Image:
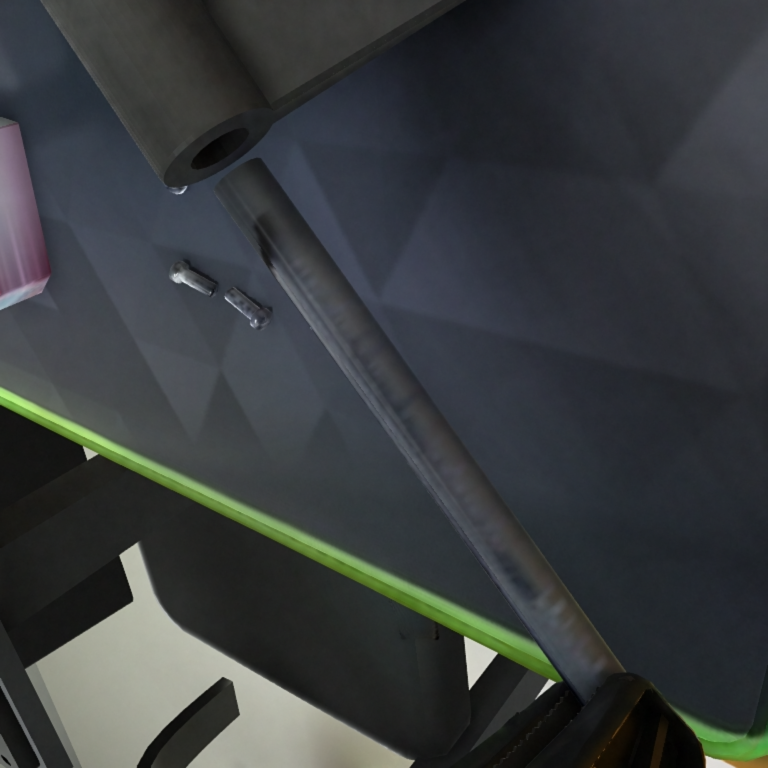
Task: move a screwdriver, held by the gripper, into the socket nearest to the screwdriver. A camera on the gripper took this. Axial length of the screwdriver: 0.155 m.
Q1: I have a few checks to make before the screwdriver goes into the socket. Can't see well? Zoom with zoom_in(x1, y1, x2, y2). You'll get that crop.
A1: zoom_in(120, 80, 380, 340)
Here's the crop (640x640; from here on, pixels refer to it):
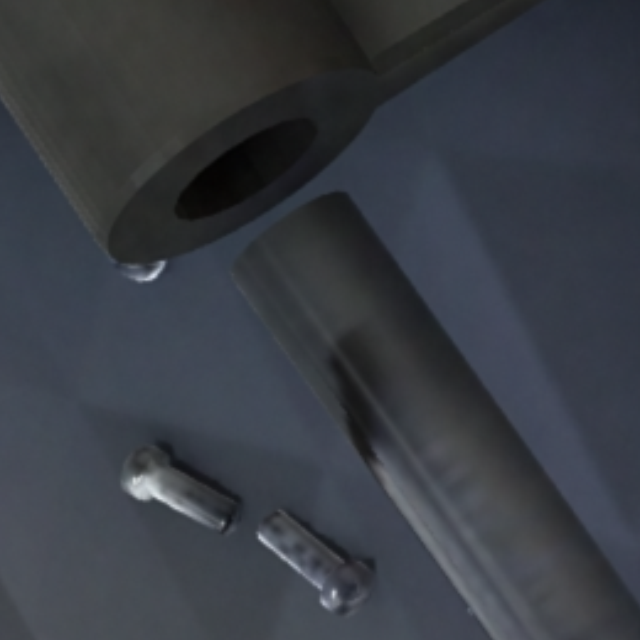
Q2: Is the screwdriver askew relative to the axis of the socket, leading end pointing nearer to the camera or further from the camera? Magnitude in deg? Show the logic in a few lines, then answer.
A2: Leading end at (289, 235)
10 mm back along its center line: (407, 399)
If it were straight, that would be at (401, 403)
The difference has a component of 0.3 px further from the camera
At about 3.44 px/mm, that's 0.3 / 3.44 = 0.1 mm
Its back end leans asin(0.1 / 10) = 1° that way, so its leading end points nearer to the camera
=> 1° nearer
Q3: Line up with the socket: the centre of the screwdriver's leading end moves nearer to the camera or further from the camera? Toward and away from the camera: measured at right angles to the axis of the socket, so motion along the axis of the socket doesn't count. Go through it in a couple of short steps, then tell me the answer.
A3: Leading end at (289, 235), socket at (246, 169)
Gap along the axis ≈ 2.4 mm
Pushed straight in, it lands at (262, 194)
Its miss has a component of 29.2 px further from the camera
Scale that way ≈ 6.25 px/mm
Offset = 29.2 / 6.25 = 4.7 mm
=> Nearer
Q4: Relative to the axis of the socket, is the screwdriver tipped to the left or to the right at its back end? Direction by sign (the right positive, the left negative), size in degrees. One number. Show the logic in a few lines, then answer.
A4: Leading end at (289, 235)
10 mm back along its center line: (407, 399)
If it were straight, that would be at (401, 403)
The difference has a component of 7.2 px to the right
At about 20.01 px/mm, that's 7.2 / 20.01 = 0.4 mm
Its back end leans asin(0.4 / 10) = 2° that way, so its leading end points to the left
=> 2
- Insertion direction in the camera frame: [-0.55, -0.83, -0.04]
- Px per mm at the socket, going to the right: 21.1
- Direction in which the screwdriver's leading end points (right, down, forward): [-0.58, -0.81, -0.05]
